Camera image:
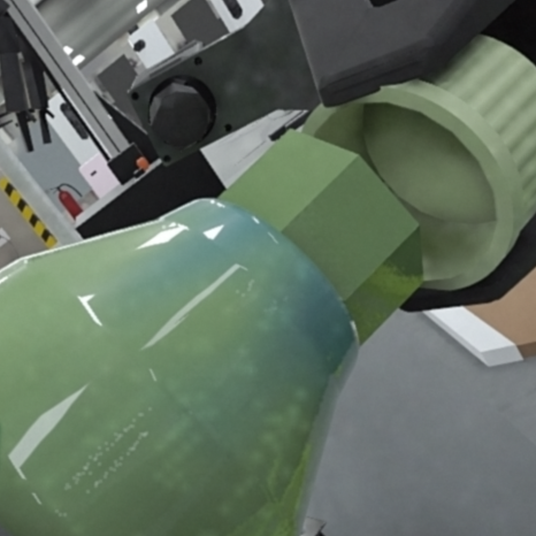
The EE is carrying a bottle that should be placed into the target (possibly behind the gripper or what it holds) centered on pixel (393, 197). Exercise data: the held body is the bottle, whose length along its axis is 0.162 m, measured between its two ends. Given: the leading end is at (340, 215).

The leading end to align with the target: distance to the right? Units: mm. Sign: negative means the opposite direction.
3
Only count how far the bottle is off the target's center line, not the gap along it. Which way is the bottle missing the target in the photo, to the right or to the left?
It's missing it to the left.
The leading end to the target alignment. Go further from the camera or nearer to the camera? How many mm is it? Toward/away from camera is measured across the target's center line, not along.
2 mm further
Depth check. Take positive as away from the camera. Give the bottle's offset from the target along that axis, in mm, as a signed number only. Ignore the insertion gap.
-2
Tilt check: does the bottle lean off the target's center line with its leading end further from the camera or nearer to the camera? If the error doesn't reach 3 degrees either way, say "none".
nearer
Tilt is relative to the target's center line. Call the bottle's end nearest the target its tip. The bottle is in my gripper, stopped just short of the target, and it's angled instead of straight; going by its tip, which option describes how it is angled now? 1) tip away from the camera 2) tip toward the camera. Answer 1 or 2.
2
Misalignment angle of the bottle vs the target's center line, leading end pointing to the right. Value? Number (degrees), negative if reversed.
1
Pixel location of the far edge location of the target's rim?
(346, 243)
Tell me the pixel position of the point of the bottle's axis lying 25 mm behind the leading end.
(205, 349)
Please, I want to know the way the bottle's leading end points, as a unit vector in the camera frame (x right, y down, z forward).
[0.71, -0.70, 0.11]
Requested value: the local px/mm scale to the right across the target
7.3
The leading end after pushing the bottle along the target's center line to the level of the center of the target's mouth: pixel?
(381, 172)
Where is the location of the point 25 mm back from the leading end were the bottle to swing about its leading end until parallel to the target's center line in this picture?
(215, 343)
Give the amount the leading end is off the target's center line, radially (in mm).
4
